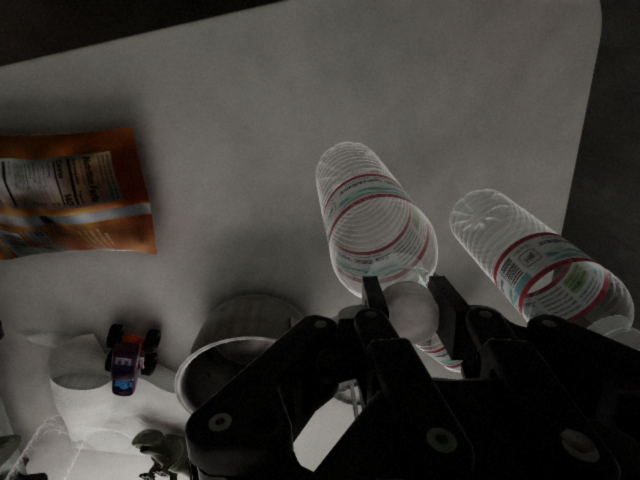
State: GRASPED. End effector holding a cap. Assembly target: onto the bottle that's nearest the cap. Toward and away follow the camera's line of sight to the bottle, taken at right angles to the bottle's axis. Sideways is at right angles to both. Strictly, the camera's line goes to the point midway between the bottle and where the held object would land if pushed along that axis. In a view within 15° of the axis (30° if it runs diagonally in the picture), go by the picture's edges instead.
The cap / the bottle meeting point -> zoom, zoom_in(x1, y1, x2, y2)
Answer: zoom_in(330, 230, 440, 340)
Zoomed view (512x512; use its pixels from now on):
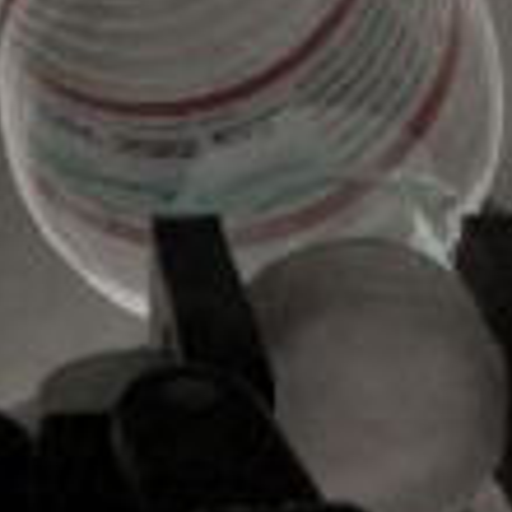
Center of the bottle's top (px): (327, 276)
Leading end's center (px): (349, 362)
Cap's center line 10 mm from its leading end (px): (370, 414)
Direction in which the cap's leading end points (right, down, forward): [0.04, -0.30, 0.95]
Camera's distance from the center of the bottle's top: 17.5 cm
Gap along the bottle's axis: 12.7 mm
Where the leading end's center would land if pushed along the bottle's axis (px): (313, 282)
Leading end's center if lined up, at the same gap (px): (363, 355)
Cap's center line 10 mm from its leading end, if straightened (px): (380, 433)
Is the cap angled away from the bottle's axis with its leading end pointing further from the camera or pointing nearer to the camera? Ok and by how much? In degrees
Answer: 14.5° further
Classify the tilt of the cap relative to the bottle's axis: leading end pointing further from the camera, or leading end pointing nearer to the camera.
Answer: Further
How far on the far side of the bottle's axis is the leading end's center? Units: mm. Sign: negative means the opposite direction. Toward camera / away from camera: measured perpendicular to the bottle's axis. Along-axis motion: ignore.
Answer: +0.1
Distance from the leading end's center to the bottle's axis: 1.6 mm
